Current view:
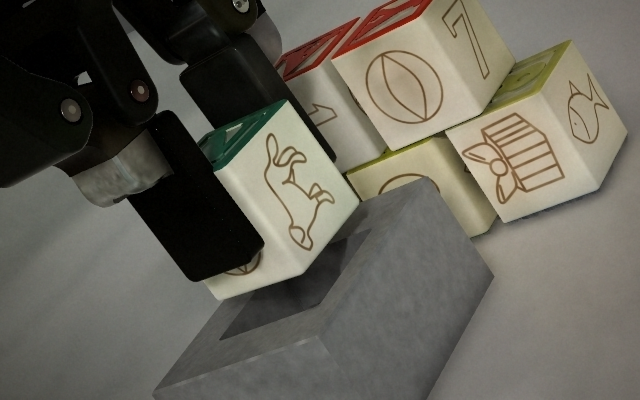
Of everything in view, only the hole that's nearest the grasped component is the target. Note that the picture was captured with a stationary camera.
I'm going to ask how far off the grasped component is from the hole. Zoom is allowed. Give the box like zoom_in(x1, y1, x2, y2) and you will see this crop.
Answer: zoom_in(150, 120, 430, 400)
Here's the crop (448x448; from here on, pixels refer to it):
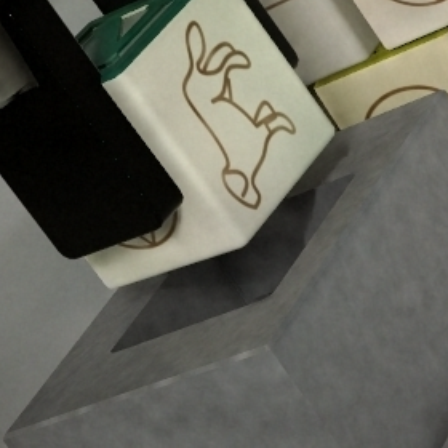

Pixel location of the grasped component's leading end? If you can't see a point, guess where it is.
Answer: (224, 212)

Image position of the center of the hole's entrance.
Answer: (233, 262)

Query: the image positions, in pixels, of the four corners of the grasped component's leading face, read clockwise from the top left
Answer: (204, 179), (341, 130), (246, 249), (107, 294)

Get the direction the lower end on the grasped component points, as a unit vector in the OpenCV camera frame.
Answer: [0.55, 0.79, 0.27]

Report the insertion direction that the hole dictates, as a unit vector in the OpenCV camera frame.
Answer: [0.55, 0.79, 0.26]

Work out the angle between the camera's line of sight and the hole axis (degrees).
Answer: 73°

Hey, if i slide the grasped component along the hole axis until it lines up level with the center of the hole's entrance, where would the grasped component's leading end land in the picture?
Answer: (244, 240)

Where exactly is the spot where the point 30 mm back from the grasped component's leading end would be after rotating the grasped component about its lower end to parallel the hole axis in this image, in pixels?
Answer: (108, 47)

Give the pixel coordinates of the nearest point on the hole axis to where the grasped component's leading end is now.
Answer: (212, 233)

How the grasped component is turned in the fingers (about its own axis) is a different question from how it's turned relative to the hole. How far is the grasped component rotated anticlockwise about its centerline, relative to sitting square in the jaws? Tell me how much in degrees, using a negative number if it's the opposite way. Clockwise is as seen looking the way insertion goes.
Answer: 0

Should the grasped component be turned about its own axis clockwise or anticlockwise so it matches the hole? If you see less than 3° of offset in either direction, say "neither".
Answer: anticlockwise

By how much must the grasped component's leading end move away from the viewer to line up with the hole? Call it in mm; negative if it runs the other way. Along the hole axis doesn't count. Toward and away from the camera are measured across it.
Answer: -5.6

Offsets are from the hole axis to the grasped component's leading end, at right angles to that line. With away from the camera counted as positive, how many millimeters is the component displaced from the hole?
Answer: 5.6 mm

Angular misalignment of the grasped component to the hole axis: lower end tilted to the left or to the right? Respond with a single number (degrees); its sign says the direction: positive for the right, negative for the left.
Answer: 0
